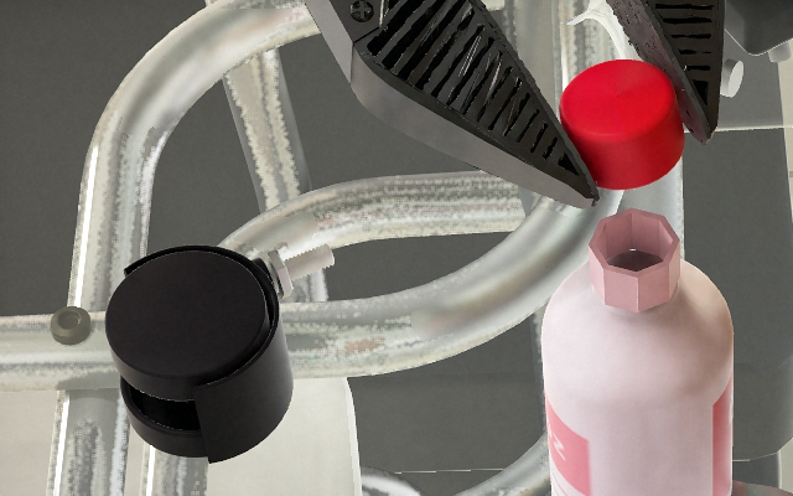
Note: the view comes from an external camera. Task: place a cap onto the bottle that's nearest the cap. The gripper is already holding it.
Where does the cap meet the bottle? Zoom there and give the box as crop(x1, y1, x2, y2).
crop(490, 30, 790, 330)
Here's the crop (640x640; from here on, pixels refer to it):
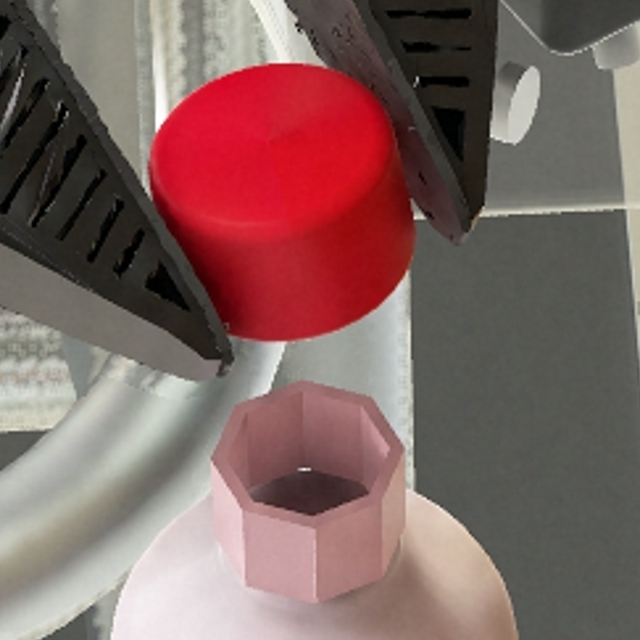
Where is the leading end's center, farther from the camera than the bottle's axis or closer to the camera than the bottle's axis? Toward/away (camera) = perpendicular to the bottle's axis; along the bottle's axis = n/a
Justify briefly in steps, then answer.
Leading end at x=292, y=258, bottle at x=309, y=452
Gap along the axis ≈ 26.0 mm
Pushed straight on, it lands at x=299, y=435
Its miss has a component of 18.1 px farther from the camera
Scale that way ≈ 7.86 px/mm
Offset = 18.1 / 7.86 = 2.3 mm
Answer: Farther
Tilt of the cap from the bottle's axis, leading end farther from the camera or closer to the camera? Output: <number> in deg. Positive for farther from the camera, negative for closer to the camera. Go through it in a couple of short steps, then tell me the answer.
Leading end at x=292, y=258
10 mm back along its center line: x=276, y=183
If it were straight, that would be at x=289, y=186
The difference has a component of 4.1 px farther from the camera
At about 7.93 px/mm, that's 4.1 / 7.93 = 0.5 mm
Its top leans asin(0.5 / 10) = 3° that way, so its leading end points closer to the camera
Answer: -3
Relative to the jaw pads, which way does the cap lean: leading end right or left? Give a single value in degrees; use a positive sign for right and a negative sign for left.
-2
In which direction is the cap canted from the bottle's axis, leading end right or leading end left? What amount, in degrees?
7 deg right
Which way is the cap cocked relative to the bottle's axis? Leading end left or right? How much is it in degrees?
7 deg right
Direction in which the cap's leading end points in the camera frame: [0.20, 0.67, 0.72]
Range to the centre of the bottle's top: 60.6 cm
